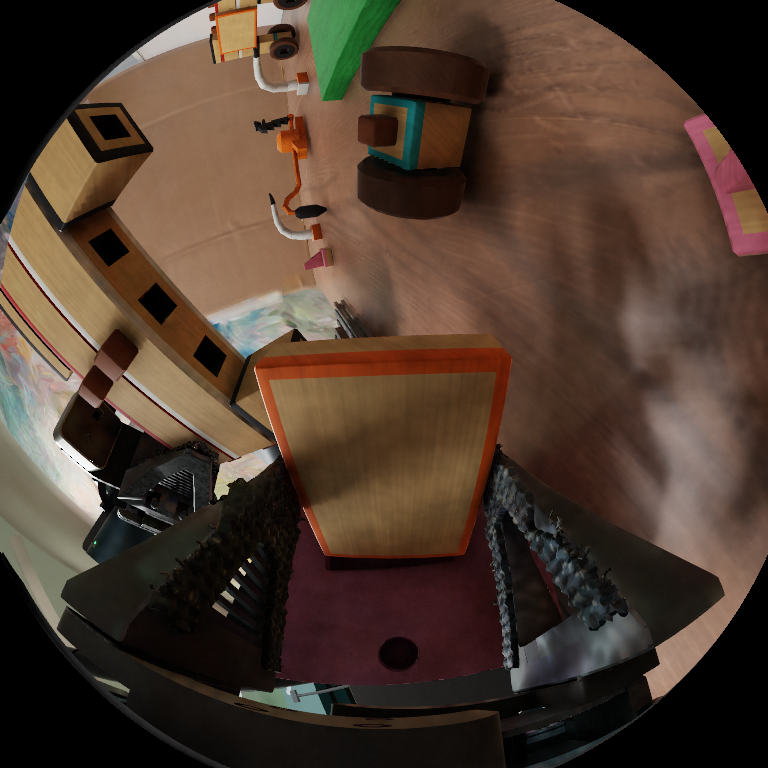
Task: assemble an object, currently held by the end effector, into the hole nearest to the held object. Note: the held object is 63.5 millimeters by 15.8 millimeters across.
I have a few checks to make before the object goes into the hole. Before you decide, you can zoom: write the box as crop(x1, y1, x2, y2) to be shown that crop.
crop(260, 310, 560, 610)
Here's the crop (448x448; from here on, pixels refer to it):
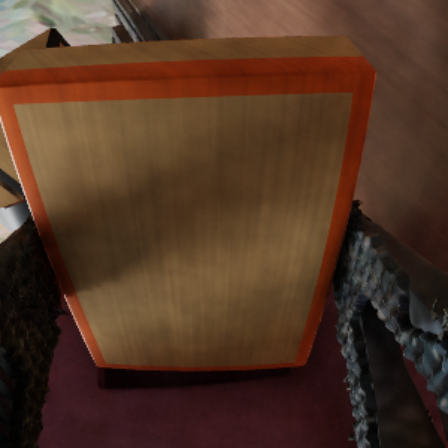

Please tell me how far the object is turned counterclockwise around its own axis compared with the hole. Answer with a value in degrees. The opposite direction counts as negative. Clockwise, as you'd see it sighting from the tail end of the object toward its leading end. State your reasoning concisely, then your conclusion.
Across its leading end, its midline runs from (99, 347) to (303, 345)
Matched to the hole, that would run from (98, 354) to (301, 338)
So it's rolled about 5° clockwise
Answer: -5

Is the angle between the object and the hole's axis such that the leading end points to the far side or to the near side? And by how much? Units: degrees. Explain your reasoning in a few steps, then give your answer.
Leading end at (200, 350)
50 mm back along its center line: (192, 244)
If it were straight, that would be at (190, 279)
The difference has a component of 36.4 px to the far side
At about 3.93 px/mm, that's 36.4 / 3.93 = 9.3 mm
Its tail end leans asin(9.3 / 50) = 11° that way, so its leading end points to the near side
Answer: 11 degrees to the near side

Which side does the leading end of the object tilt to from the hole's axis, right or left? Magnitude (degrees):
2 degrees left
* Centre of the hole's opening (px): (194, 361)
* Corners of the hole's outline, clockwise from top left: (98, 341), (287, 326), (296, 373), (97, 389)
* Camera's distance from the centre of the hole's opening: 15.2 cm
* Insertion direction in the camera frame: [0.07, 0.76, 0.65]
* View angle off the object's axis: 29 degrees
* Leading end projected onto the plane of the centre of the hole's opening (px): (202, 360)
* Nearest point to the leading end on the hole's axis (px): (192, 350)
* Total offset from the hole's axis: 2.6 mm
